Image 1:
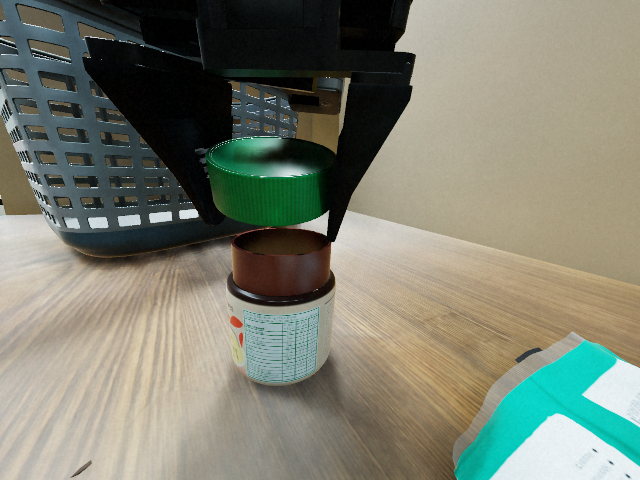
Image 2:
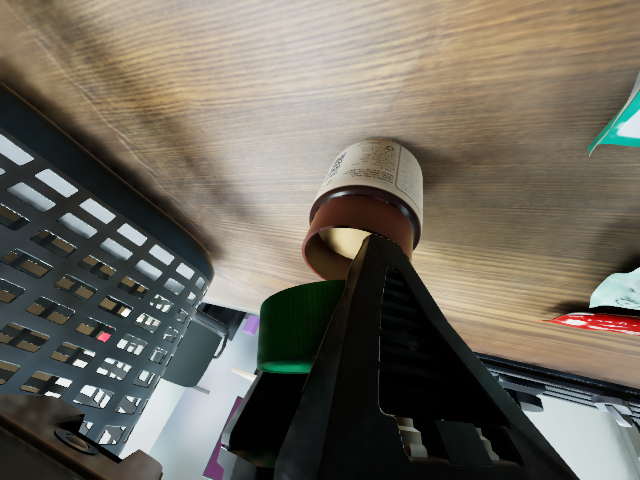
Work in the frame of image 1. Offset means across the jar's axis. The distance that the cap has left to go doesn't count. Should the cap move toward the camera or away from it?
toward

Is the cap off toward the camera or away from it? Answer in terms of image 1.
away

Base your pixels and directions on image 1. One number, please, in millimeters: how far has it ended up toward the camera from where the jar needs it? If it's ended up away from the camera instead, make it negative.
-4 mm

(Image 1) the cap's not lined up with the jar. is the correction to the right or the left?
to the right

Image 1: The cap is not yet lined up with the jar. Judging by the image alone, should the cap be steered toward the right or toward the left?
Toward the right

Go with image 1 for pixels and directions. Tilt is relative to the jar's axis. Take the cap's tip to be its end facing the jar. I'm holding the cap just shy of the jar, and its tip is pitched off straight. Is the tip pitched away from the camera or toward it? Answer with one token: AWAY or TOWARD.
AWAY

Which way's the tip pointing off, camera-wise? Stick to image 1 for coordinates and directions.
Away from the camera.

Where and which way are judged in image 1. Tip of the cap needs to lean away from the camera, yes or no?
No
